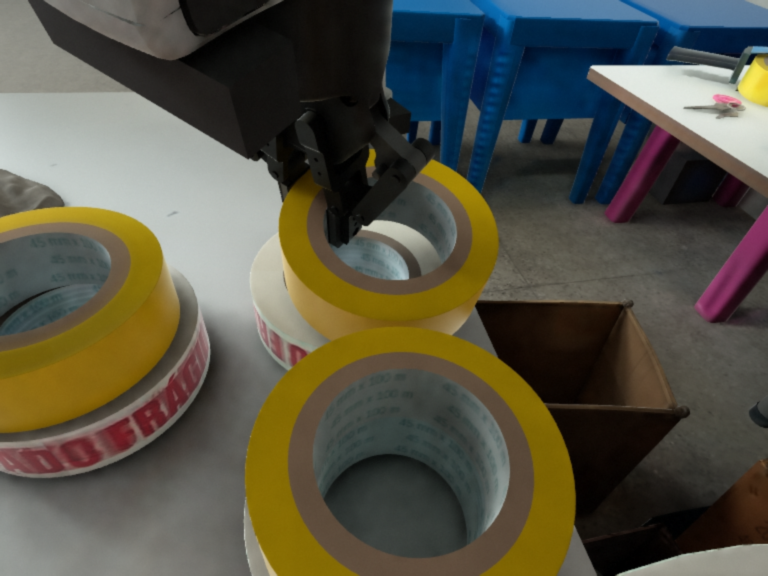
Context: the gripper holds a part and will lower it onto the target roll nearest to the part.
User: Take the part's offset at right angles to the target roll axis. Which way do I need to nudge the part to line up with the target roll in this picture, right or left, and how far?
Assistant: Left, 20 mm
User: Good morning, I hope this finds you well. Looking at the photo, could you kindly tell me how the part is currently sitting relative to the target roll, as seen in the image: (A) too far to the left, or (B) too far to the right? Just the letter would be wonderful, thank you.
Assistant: B
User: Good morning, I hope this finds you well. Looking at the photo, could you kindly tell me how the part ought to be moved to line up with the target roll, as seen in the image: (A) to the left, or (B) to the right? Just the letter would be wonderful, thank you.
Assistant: A
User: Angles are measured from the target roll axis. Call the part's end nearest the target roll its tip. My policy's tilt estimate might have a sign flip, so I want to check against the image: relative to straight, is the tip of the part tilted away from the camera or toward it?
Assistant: The tip is tilted away from the camera.
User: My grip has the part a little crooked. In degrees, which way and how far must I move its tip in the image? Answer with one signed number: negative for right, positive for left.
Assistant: -2°
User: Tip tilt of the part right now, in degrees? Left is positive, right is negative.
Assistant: +2°
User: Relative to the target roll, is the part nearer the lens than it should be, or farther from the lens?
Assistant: Nearer
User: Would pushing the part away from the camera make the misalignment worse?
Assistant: No
